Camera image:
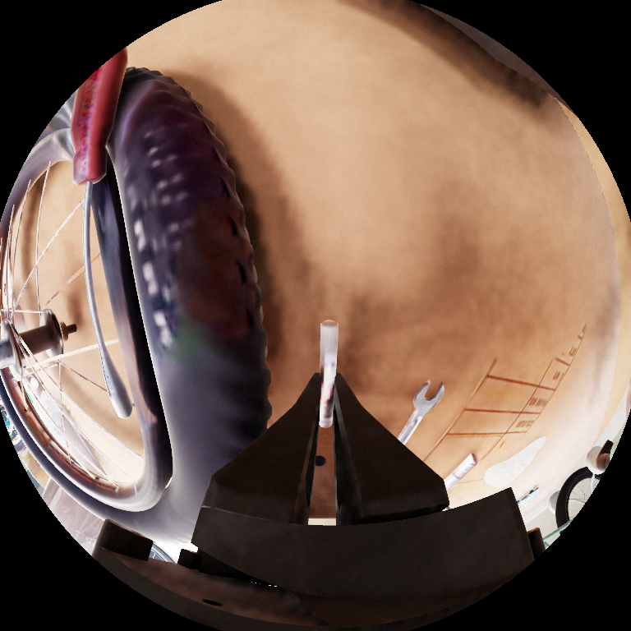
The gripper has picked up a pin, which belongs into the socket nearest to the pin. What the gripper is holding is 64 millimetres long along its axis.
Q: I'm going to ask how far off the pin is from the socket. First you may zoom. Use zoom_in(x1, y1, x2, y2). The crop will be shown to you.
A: zoom_in(240, 340, 380, 480)
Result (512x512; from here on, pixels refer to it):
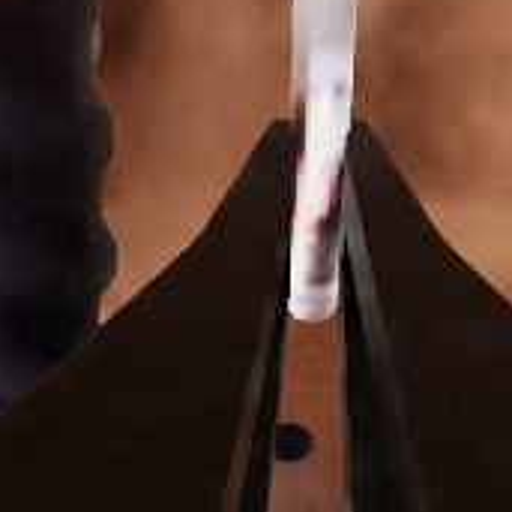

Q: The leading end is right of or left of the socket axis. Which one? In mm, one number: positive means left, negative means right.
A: -2.2

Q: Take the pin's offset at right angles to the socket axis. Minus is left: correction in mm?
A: -2.2 mm

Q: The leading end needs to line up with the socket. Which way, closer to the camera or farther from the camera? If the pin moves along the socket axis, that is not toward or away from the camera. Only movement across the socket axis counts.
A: Closer

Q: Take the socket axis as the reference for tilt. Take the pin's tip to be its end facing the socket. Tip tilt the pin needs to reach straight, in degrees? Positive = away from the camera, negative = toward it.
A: -6°

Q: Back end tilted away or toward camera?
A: toward

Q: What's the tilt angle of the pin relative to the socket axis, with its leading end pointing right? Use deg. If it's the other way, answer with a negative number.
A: 1

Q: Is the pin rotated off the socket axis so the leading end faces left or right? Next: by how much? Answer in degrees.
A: 1° right

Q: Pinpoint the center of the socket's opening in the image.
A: (288, 442)

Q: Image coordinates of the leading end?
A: (311, 307)

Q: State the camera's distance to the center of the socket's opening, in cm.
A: 14.7 cm

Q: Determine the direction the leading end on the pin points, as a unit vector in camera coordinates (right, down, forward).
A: [0.00, 0.91, 0.42]

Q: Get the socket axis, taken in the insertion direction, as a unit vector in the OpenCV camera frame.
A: [-0.03, 0.95, 0.32]

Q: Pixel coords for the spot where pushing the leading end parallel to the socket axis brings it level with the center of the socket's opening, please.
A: (304, 403)

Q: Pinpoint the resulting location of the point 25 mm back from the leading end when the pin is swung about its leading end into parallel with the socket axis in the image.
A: (321, 182)

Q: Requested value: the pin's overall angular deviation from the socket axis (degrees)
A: 6
